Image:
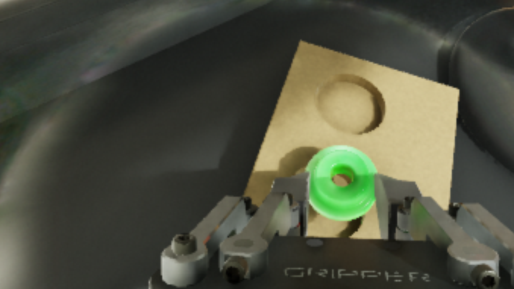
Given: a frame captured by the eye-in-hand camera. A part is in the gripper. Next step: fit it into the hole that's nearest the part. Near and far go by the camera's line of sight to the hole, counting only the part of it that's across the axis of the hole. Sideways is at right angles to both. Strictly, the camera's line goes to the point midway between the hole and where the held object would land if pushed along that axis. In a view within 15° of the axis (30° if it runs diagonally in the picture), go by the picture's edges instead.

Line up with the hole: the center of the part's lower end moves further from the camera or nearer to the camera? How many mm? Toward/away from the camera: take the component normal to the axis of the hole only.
Nearer, 4.1 mm
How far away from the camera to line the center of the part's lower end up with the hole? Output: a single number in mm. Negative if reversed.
-4.1
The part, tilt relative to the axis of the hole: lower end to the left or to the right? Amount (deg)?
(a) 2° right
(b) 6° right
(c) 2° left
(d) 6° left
b
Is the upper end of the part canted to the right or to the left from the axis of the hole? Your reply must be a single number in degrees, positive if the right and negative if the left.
-6
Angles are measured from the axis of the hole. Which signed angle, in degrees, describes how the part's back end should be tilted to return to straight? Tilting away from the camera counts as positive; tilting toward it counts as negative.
+11°
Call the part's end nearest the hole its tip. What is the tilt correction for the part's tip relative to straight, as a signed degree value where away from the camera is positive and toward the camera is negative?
-11°
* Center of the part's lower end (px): (340, 184)
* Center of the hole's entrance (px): (325, 200)
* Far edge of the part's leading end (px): (354, 152)
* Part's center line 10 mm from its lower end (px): (341, 176)
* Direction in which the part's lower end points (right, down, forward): [0.04, 0.53, 0.85]
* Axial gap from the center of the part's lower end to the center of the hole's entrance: 13.1 mm
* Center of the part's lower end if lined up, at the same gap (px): (331, 188)
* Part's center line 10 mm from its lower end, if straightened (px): (345, 174)
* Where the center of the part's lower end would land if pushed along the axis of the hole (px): (335, 196)
